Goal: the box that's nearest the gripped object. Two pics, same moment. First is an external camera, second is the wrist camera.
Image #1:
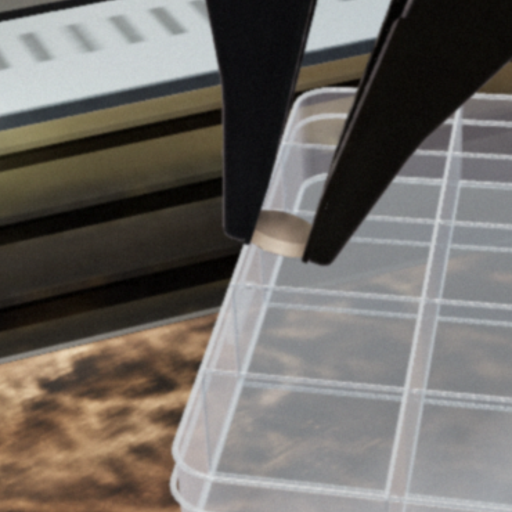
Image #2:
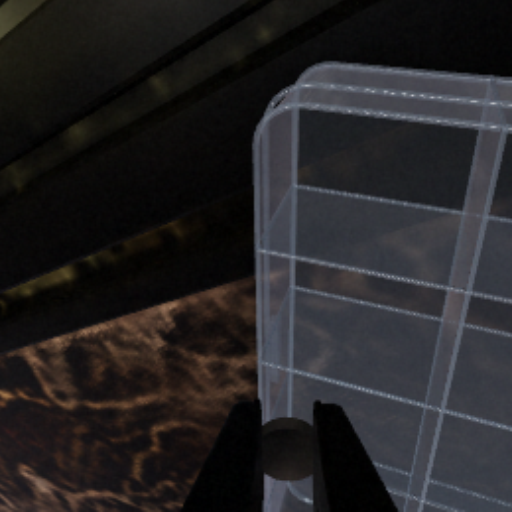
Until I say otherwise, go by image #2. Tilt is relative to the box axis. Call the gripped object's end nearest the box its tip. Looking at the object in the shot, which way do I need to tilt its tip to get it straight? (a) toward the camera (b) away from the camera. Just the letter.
a
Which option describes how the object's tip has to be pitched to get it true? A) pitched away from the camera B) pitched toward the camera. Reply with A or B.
B
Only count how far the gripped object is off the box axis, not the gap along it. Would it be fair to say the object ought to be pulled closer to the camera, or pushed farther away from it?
pulled
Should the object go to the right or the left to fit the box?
It should go to the right.
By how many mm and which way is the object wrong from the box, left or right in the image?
9.0 mm left
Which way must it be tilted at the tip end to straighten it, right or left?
right
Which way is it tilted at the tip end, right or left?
left
